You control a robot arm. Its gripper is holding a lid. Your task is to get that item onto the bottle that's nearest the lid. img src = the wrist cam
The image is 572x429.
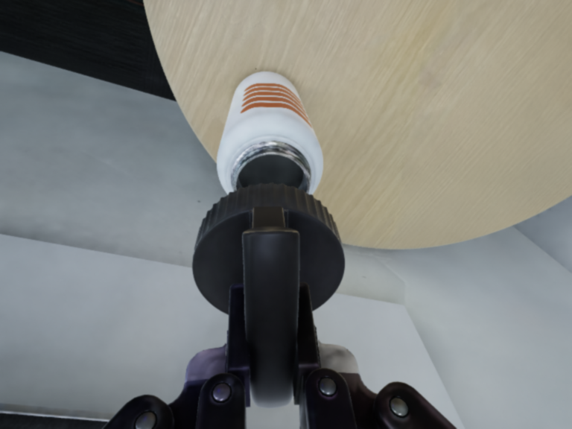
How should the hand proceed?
Move the lid 3.7 mm right and 16.8 mm to the far side. Then push it straight on.
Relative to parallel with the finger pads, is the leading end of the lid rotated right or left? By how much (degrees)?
0 degrees
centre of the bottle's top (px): [272, 188]
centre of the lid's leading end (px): [269, 244]
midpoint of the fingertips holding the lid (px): [270, 299]
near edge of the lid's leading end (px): [265, 182]
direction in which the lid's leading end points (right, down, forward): [-0.06, -0.54, 0.84]
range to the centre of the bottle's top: 24.9 cm
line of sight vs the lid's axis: 38 degrees
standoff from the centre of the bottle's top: 89.8 mm
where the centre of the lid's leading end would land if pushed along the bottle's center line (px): [266, 168]
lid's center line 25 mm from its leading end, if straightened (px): [270, 279]
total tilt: 0 degrees
